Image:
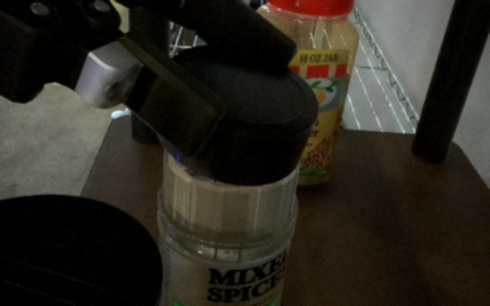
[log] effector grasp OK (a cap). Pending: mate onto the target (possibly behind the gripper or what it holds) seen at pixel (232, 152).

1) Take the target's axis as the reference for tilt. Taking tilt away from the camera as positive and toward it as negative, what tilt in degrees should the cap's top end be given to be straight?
+6°
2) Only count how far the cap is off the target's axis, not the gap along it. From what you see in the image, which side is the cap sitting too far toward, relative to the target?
The left
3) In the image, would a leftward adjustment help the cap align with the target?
No
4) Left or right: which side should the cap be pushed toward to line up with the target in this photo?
right
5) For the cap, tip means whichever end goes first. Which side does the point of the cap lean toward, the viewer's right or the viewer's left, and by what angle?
The viewer's left, 10°
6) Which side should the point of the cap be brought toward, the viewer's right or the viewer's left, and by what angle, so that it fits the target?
The viewer's right, 10°
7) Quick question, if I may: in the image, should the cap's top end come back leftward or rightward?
It should come back 10° leftward.
